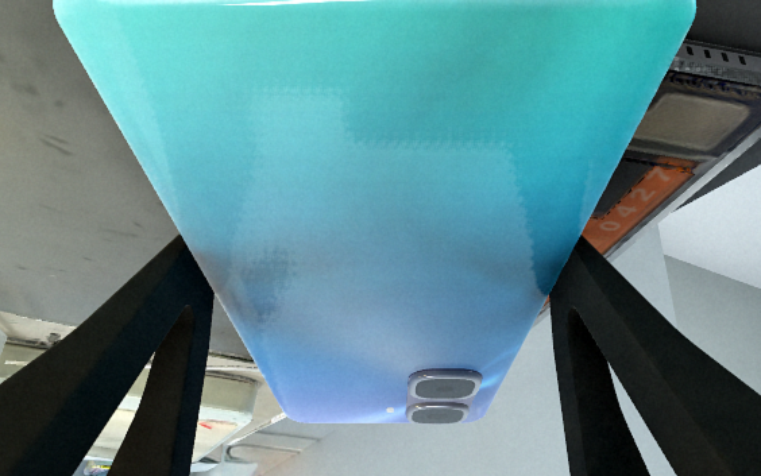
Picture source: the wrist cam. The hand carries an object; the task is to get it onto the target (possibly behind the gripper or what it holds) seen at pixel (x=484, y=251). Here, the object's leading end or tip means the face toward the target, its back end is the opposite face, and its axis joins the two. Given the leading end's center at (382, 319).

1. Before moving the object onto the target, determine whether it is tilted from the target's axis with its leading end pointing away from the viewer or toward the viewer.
Away

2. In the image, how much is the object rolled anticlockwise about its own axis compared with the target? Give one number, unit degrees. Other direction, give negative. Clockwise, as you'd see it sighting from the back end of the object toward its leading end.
8.8

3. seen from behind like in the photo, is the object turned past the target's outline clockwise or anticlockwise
anticlockwise

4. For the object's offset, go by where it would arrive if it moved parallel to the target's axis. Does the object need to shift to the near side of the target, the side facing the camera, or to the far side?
far

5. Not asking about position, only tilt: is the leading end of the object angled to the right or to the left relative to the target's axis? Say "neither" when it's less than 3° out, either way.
Left

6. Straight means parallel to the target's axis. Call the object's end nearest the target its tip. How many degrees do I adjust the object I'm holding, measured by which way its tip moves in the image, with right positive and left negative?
4.1°

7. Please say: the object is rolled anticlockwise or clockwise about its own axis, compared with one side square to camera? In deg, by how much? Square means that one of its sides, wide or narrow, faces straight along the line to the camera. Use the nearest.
Anticlockwise, 0.9°

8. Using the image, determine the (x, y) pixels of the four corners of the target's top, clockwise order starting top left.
(395, 125), (699, 173), (532, 319), (354, 297)

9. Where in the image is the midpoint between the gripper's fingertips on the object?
(382, 249)

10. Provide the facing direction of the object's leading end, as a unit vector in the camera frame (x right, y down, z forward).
[0.00, -0.85, 0.53]

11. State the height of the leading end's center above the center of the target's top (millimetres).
23 mm

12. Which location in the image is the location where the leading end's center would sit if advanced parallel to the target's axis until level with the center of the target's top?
(389, 237)

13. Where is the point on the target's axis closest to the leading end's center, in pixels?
(485, 332)

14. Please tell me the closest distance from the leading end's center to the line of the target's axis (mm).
25 mm

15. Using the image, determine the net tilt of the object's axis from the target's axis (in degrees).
7.1°
